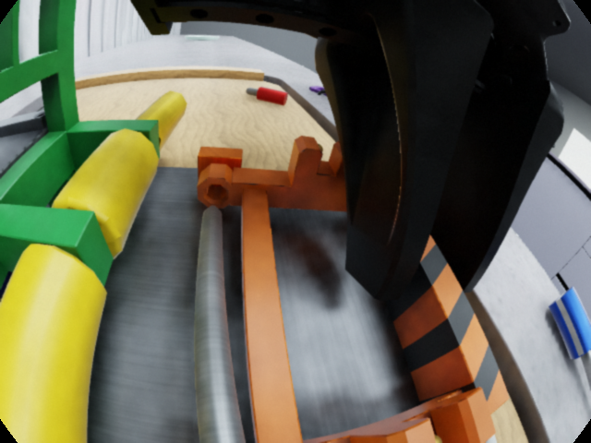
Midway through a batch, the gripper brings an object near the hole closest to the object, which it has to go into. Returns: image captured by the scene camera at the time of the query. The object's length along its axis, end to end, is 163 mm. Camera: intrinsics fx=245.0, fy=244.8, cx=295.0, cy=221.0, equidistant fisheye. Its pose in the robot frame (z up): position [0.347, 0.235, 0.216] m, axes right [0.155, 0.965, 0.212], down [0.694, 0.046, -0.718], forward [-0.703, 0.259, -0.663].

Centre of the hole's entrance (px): (215, 194)
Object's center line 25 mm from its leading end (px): (210, 254)
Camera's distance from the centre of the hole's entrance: 8.4 cm
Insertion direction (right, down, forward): [-0.16, -0.69, 0.70]
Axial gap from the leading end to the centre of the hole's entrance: 5 mm
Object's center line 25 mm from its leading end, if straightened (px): (205, 272)
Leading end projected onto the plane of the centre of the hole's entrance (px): (214, 199)
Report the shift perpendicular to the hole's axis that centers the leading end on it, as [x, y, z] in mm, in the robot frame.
[0.0, 0.6, 2.3]
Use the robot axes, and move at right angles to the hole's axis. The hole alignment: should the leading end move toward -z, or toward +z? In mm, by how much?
2 mm +z
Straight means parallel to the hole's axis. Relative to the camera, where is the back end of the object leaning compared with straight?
Toward the camera
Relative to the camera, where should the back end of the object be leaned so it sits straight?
Away from the camera
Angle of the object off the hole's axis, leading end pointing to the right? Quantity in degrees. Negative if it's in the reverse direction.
-2
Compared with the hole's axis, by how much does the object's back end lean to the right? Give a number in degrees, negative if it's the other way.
+2
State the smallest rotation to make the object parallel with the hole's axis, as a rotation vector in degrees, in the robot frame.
[0, 15, -4]
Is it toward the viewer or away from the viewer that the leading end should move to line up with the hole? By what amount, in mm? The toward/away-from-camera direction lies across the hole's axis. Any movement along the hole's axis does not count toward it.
2 mm toward
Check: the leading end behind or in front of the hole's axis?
Behind
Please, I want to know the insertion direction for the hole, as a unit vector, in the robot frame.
[-1.00, 0.00, 0.00]
